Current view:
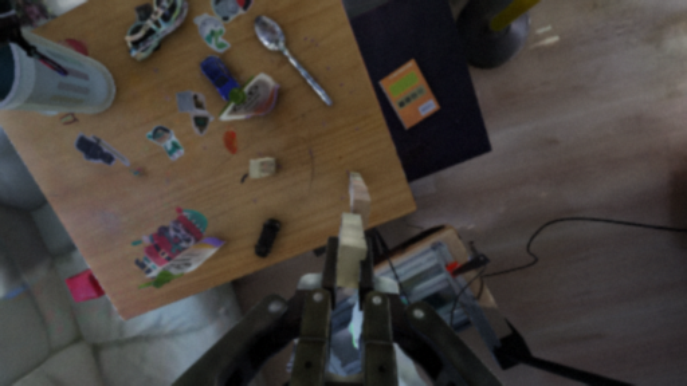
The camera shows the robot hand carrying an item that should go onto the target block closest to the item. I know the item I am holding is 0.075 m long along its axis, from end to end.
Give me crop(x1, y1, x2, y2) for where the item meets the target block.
crop(270, 160, 410, 300)
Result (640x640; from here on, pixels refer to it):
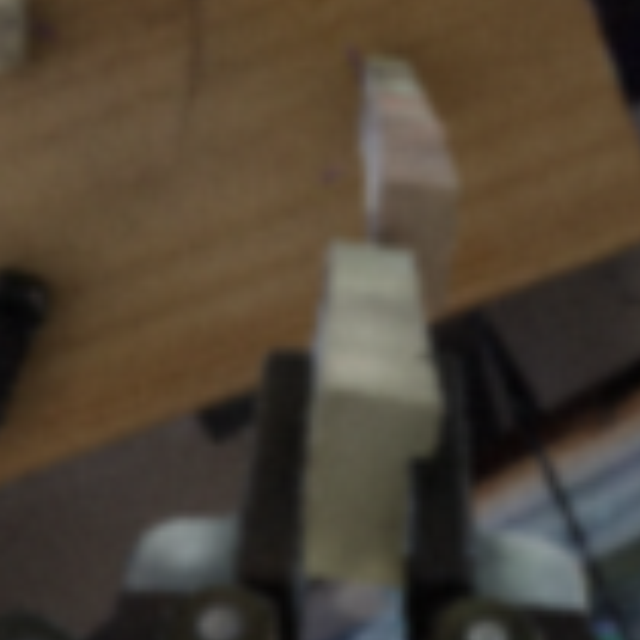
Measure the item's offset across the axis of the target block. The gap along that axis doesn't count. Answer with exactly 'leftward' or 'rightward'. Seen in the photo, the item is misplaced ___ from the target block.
leftward
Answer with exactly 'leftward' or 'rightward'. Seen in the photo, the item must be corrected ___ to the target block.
rightward
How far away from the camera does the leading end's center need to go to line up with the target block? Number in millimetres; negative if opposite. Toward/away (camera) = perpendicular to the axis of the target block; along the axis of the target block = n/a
-9.8
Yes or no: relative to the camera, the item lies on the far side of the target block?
Yes
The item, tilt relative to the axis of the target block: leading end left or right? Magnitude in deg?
left, 1 degree
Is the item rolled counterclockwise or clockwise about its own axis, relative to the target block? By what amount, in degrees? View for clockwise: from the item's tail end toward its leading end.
clockwise, 3 degrees
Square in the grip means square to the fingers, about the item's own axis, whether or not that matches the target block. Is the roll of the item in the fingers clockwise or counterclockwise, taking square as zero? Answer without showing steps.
clockwise
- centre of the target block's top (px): (413, 250)
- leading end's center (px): (360, 308)
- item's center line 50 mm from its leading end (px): (361, 415)
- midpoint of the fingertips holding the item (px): (362, 404)
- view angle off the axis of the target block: 16 degrees
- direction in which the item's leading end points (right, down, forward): [0.02, -0.17, 0.99]
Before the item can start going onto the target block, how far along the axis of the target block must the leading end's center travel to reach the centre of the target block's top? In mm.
Hard to tell from this far: about 0 to 17 mm. A closer look would settle it.
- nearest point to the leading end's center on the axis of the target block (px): (414, 254)
